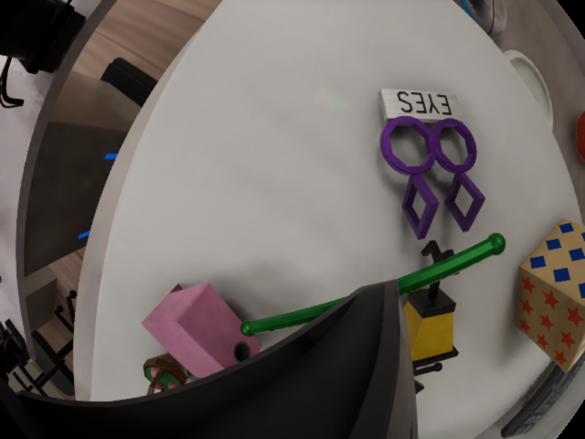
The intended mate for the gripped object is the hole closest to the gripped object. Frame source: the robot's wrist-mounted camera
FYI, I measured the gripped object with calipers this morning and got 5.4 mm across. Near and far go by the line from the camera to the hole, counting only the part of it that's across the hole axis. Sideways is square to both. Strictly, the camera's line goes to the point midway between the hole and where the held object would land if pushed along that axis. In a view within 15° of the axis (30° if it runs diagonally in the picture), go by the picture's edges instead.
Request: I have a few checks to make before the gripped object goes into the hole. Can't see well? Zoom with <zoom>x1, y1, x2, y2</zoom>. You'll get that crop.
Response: <zoom>190, 270, 320, 400</zoom>
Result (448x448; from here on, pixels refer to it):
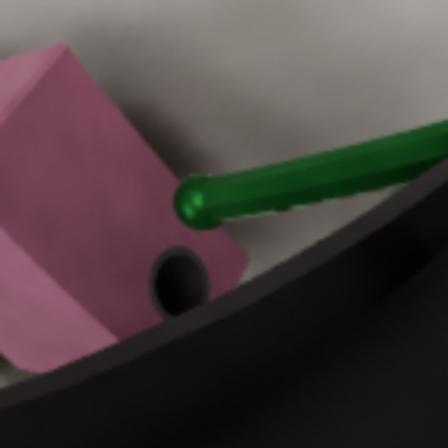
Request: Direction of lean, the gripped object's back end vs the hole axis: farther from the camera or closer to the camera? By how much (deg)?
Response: 4° farther
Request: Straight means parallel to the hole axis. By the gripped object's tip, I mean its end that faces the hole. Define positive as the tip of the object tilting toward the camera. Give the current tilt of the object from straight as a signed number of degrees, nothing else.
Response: 4
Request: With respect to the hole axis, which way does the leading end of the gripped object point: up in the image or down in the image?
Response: Down
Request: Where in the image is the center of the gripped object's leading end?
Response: [180, 206]
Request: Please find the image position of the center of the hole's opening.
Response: [180, 286]
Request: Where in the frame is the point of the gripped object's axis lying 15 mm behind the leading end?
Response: [314, 180]
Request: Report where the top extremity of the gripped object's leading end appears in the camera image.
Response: [177, 181]
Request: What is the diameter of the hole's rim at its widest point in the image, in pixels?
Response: 64
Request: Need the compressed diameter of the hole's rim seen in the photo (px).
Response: 49
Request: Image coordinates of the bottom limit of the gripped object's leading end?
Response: [184, 231]
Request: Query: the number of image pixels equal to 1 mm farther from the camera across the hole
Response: 7.6
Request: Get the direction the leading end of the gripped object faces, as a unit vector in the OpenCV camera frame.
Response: [-0.85, 0.39, 0.37]
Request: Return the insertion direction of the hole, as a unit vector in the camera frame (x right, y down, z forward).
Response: [-0.82, 0.35, 0.46]
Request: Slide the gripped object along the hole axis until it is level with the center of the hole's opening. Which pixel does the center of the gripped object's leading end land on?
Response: [159, 208]
